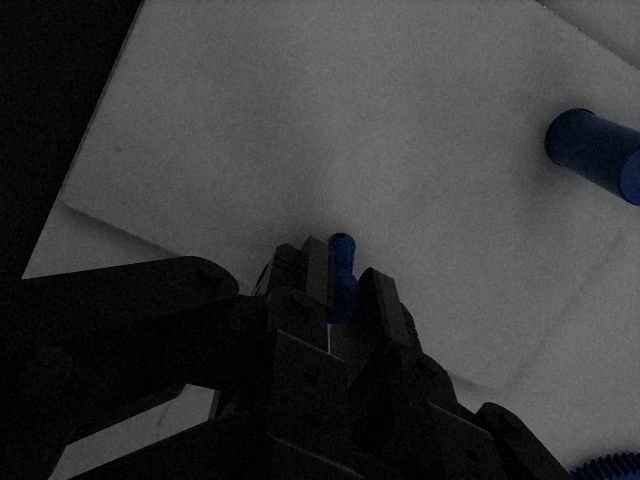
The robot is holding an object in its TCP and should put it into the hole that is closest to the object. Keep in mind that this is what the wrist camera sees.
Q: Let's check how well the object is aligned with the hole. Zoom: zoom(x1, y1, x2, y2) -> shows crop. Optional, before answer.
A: zoom(300, 210, 400, 310)
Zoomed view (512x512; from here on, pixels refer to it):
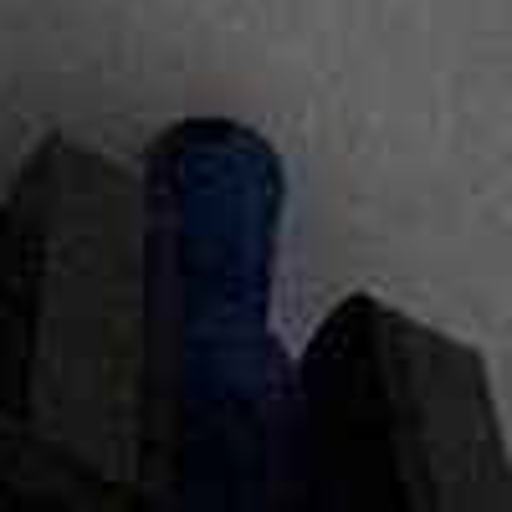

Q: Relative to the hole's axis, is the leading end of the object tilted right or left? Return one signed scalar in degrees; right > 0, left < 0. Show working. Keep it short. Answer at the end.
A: Leading end at (208, 204)
20 mm back along its center line: (179, 392)
If it were straight, that would be at (266, 358)
The difference has a component of 94.2 px left
At about 19.7 px/mm, that's 94.2 / 19.7 = 4.8 mm
Its rear end leans asin(4.8 / 20) = 14° that way, so its leading end points right
Answer: +14

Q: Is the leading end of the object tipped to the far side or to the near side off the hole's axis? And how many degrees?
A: 1 deg to the near side

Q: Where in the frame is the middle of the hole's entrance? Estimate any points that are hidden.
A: (204, 192)

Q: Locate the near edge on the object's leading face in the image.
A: (184, 142)

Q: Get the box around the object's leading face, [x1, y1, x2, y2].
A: [137, 140, 280, 266]

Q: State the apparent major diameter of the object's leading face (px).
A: 144

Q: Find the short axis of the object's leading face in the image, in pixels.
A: 125

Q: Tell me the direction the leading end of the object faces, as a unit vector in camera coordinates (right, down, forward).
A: [0.10, -0.46, 0.88]

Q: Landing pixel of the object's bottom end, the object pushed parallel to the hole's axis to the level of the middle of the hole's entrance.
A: (204, 193)

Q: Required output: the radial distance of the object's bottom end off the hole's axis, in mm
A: 0.0
